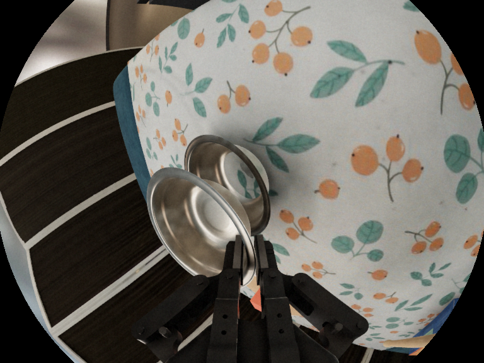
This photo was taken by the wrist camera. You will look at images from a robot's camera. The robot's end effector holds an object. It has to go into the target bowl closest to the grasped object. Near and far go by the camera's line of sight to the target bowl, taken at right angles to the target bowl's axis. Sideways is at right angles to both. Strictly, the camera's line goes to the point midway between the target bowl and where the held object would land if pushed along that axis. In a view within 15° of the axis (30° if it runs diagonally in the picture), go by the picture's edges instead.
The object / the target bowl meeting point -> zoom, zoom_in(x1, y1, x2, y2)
zoom_in(100, 70, 320, 290)
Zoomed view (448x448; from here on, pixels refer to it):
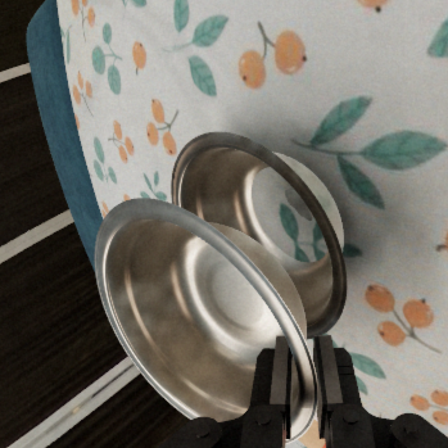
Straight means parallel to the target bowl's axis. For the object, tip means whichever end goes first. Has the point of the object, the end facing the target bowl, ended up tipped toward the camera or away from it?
Away from it
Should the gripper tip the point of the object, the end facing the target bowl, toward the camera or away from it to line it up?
Toward the camera
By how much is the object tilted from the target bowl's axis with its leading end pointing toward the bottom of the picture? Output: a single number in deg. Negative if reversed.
+1
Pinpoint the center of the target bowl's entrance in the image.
(243, 247)
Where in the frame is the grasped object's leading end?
(238, 296)
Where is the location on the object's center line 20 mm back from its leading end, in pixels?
(215, 315)
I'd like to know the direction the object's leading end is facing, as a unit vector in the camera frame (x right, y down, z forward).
[0.47, -0.33, 0.82]
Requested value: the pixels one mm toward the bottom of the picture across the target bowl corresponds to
1.8
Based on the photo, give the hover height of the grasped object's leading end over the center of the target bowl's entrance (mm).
21.0
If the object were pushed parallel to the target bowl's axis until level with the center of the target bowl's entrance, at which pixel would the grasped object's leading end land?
(264, 275)
